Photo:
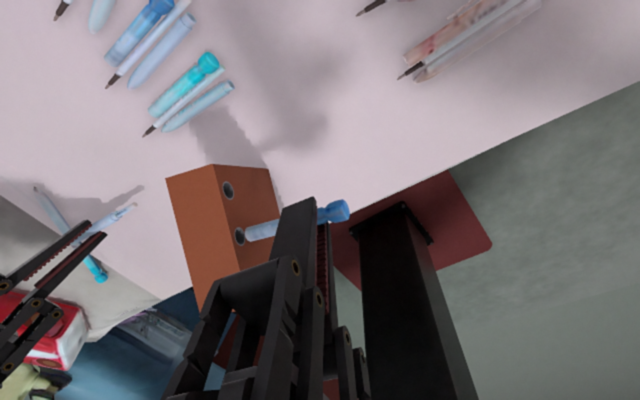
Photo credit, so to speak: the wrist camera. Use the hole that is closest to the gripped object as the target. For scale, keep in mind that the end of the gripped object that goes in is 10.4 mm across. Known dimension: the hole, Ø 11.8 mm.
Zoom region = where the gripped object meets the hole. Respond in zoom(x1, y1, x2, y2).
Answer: zoom(200, 200, 300, 300)
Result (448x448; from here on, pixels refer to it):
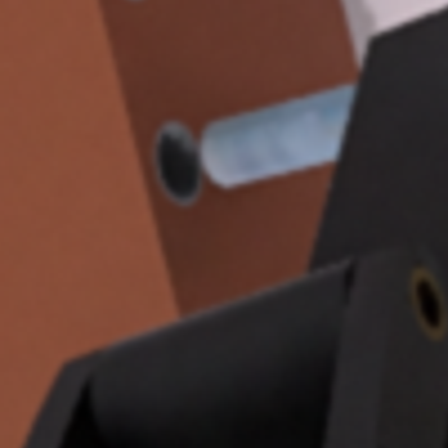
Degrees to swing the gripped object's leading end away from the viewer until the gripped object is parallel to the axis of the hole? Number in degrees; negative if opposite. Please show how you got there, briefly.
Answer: Leading end at [222, 153]
20 mm back along its center line: [326, 126]
If it were straight, that would be at [334, 127]
The difference has a component of 7.3 px toward the viewer
At about 2.72 px/mm, that's 7.3 / 2.72 = 2.7 mm
Its tail end leans asin(2.7 / 20) = 8° that way, so its leading end points away from the viewer
So: -8
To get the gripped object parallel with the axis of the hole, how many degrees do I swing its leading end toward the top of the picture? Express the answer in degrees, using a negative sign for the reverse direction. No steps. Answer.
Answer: 1
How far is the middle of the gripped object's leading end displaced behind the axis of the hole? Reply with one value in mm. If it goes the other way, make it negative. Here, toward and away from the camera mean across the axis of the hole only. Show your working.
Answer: Leading end at [222, 153], hole at [179, 163]
Gap along the axis ≈ 6.4 mm
Pushed straight in, it lands at [187, 161]
Its miss has a component of 8.1 px away from the viewer
Scale that way ≈ 3.34 px/mm
Offset = 8.1 / 3.34 = 2.4 mm
So: 2.4
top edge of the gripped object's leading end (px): [214, 121]
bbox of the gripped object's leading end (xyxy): [200, 121, 243, 186]
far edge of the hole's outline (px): [198, 158]
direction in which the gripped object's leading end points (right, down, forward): [-0.89, 0.25, 0.37]
